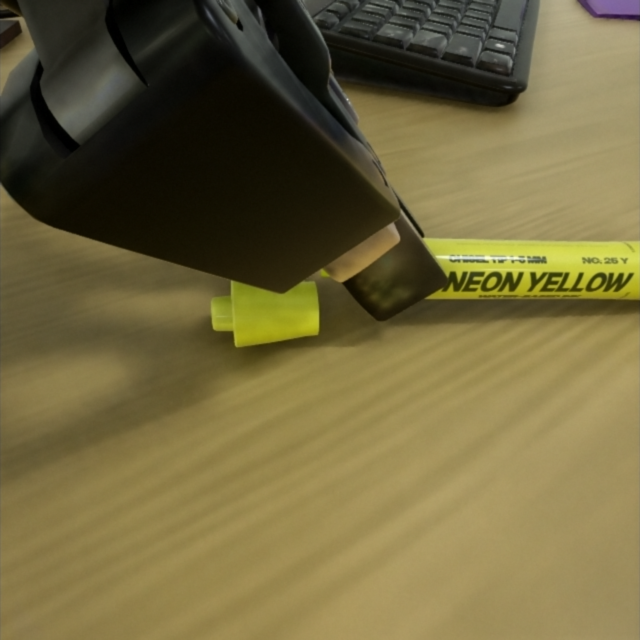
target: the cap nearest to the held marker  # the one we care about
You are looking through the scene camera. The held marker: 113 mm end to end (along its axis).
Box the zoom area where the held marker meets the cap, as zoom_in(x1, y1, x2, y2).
zoom_in(220, 170, 430, 380)
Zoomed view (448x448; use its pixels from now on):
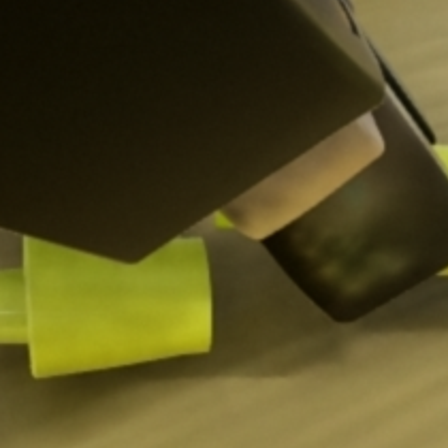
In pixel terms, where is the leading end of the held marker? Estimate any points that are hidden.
(214, 212)
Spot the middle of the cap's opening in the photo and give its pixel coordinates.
(203, 294)
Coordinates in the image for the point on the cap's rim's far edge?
(198, 293)
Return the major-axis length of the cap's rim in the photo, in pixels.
101
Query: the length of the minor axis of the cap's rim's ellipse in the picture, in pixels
12
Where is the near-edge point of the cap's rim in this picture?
(209, 296)
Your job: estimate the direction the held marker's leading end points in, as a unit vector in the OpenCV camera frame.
[-0.98, 0.01, -0.18]
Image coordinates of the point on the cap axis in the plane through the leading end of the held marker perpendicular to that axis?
(216, 294)
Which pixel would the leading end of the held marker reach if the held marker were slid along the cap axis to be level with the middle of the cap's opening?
(201, 212)
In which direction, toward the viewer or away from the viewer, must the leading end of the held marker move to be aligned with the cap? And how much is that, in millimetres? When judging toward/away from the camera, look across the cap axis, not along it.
Can't tell exactly from this view: somewhere between 4.0 mm toward and 6.0 mm away. I'd look again from closer, or from another side.
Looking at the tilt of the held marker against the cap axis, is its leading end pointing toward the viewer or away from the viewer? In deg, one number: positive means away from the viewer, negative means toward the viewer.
-3
